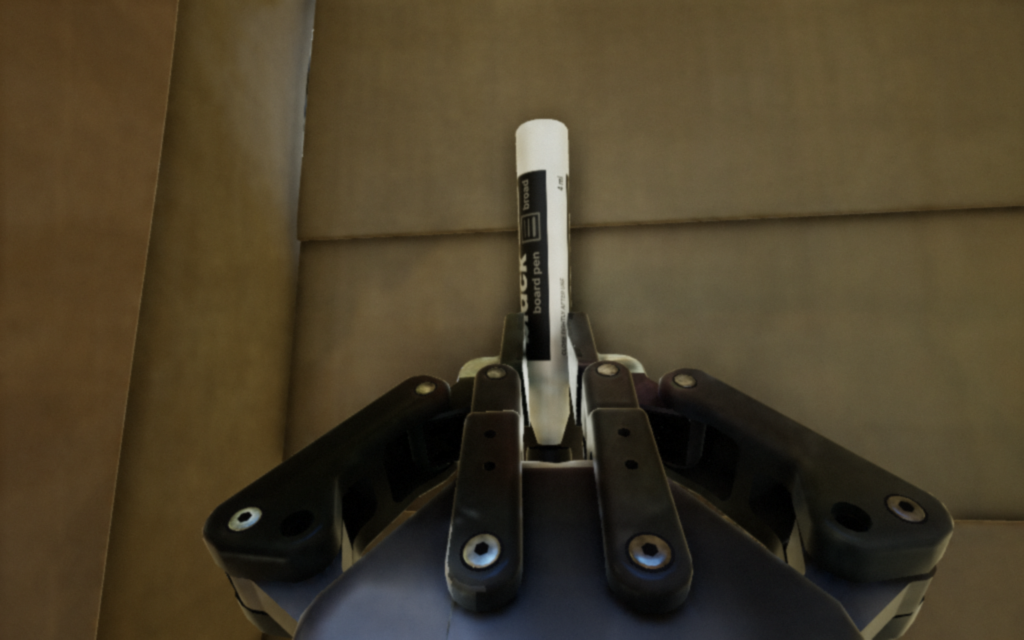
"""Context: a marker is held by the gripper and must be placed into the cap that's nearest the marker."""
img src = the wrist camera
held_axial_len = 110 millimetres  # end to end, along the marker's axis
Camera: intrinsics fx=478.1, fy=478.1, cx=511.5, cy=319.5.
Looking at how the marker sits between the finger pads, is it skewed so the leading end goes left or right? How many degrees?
Left, 1°
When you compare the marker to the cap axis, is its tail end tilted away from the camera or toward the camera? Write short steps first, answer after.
Leading end at [549, 442]
50 mm back along its center line: [545, 298]
If it were straight, that would be at [546, 301]
The difference has a component of 4.1 px toward the camera
At about 0.61 px/mm, that's 4.1 / 0.61 = 6.7 mm
Its tail end leans asin(6.7 / 50) = 8° that way, so its leading end points away from the camera
Final answer: Toward
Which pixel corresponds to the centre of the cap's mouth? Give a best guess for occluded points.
[548, 448]
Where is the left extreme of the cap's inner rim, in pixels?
[527, 448]
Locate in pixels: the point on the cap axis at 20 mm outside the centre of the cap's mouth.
[547, 389]
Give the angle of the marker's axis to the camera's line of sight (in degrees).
78°
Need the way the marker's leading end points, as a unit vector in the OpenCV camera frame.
[0.02, 1.00, -0.05]
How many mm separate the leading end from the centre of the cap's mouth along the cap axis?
1.9 mm
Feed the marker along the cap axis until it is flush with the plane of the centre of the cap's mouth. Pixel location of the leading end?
[549, 448]
